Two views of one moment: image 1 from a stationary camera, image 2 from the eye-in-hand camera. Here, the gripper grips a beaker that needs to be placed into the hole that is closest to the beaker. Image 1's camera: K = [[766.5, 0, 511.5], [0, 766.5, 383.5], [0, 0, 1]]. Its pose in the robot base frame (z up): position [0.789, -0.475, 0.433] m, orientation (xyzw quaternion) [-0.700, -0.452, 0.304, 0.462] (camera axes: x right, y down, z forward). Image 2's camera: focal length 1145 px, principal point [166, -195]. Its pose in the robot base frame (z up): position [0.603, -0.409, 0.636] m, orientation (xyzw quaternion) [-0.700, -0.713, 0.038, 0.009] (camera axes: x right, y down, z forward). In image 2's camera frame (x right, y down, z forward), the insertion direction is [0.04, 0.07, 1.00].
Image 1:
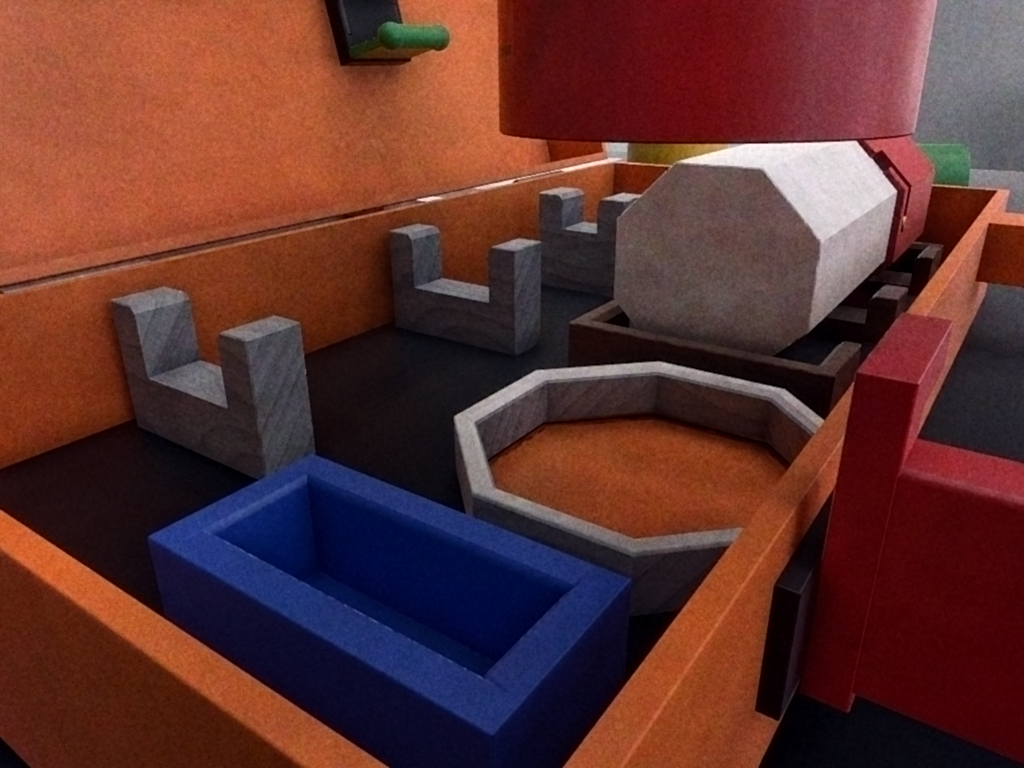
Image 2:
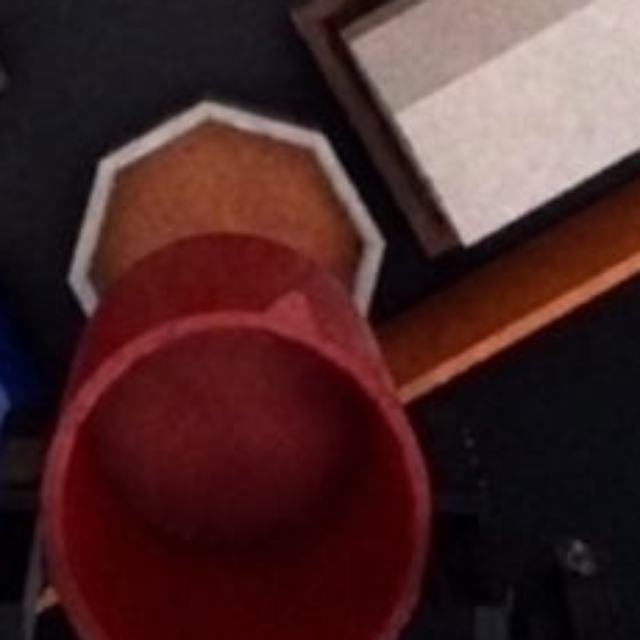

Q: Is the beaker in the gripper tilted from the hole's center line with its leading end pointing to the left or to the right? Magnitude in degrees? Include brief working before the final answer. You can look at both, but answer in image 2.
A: Leading end at [227, 391]
30 mm back along its center line: [232, 473]
If it were straight, that would be at [230, 478]
The difference has a component of 2.3 px to the right
At about 6.53 px/mm, that's 2.3 / 6.53 = 0.4 mm
Its tail end leans asin(0.4 / 30) = 1° that way, so its leading end points to the left
=> 1° left
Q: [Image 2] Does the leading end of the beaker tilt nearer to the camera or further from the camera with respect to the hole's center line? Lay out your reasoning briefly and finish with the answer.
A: If it were straight, the beaker would be seen about 23° from end-on
It's seen about 22° from end-on
Its tail end leans 23 - 22 = 1° nearer to the camera, so its leading end points further from the camera
=> further
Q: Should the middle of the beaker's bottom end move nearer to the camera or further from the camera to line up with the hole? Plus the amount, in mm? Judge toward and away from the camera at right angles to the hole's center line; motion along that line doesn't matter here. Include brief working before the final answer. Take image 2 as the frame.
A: Image 2: leading end at [227, 391], hole at [225, 262]
Image 1: leading end at [695, 132], hole at [650, 433]
Let g be the gap along the axis, d the offset away from image 2's camera, and s the offset to the right in image 2
s ≈ -0.5 mm
In image 2 it looks 21.6 mm out along the axis: 0.31 g + 0.95 d = 21.6
In image 1 it looks 43.3 mm out along the axis: 0.9 g - 0.35 d + 0.27 s = 43.3
Solving: g = 50.7 mm, d = 6.2 mm
=> 6.2 mm nearer
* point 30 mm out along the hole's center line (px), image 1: [661, 265]
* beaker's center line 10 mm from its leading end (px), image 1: [700, 56]
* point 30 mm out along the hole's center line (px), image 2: [227, 312]
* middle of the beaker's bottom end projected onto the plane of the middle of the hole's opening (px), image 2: [224, 290]
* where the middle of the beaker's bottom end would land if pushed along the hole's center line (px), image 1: [669, 448]
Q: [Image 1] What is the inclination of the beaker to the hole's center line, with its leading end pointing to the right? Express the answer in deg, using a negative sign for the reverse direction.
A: 1
